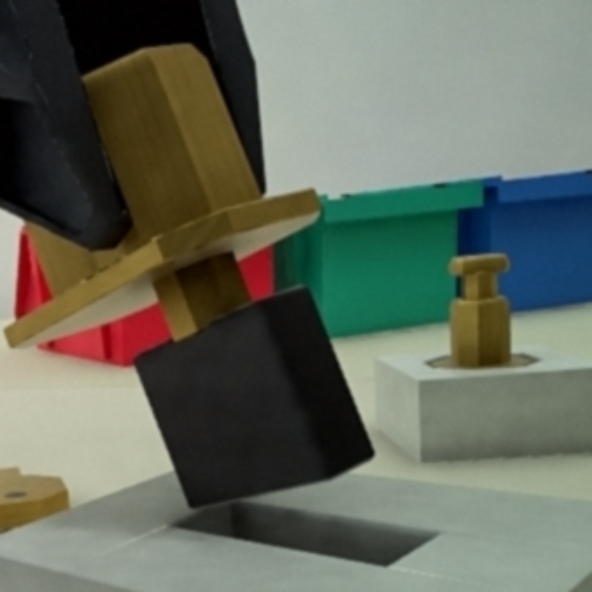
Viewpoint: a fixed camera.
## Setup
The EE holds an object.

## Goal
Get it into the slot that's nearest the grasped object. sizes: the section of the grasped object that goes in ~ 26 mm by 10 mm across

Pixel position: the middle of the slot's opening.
(297, 528)

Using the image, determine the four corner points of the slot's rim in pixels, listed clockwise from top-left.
(169, 525), (229, 499), (439, 531), (385, 565)

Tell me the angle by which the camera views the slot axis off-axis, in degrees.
72 degrees

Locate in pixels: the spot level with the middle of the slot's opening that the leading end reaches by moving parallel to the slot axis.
(280, 524)

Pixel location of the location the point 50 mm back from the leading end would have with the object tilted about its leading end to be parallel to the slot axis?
(257, 88)

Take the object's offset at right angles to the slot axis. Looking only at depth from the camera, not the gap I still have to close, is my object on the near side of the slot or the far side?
It's on the far side.

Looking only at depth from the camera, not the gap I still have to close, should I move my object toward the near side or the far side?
Toward the near side.

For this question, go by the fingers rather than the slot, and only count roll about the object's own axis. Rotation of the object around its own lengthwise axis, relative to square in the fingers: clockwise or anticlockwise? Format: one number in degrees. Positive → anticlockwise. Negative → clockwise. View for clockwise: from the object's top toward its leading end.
-1

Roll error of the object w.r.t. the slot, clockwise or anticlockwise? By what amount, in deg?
Clockwise, 9 degrees

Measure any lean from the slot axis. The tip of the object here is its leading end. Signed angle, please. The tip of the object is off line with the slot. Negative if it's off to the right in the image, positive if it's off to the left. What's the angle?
-18°

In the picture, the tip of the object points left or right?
right

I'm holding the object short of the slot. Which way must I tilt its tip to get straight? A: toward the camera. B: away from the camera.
B
